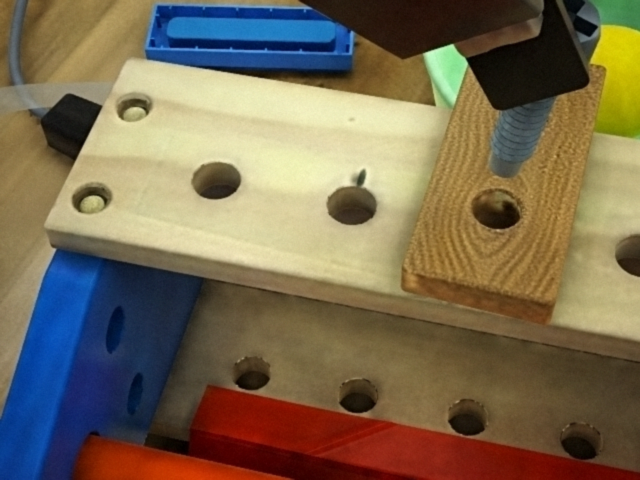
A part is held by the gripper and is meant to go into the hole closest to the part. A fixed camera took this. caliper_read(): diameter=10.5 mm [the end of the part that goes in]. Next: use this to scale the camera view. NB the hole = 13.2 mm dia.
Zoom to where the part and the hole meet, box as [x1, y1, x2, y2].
[400, 80, 610, 290]
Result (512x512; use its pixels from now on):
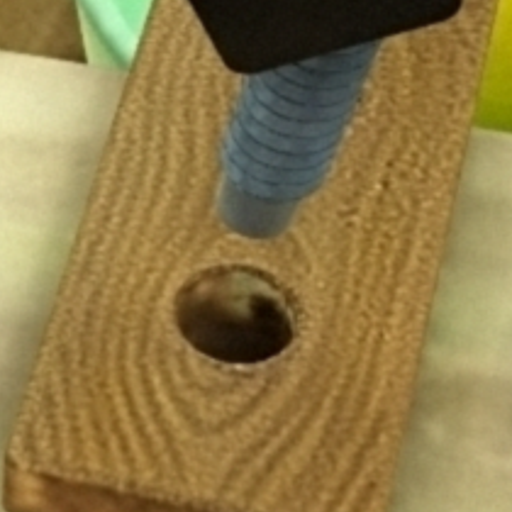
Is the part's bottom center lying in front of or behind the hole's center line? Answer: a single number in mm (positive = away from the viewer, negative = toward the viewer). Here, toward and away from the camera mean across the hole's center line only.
0
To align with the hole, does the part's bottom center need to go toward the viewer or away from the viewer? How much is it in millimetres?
0 mm
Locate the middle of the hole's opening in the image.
(237, 313)
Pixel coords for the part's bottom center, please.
(253, 210)
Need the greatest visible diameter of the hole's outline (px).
122
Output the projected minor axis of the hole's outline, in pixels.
93
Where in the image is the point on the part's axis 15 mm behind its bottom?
(290, 116)
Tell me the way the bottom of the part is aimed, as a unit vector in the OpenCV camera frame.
[-0.11, 0.57, 0.81]
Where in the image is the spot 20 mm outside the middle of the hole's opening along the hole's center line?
(258, 194)
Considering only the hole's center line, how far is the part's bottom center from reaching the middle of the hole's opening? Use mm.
17 mm
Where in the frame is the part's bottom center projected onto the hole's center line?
(255, 210)
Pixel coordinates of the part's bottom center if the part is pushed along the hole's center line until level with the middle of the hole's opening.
(235, 314)
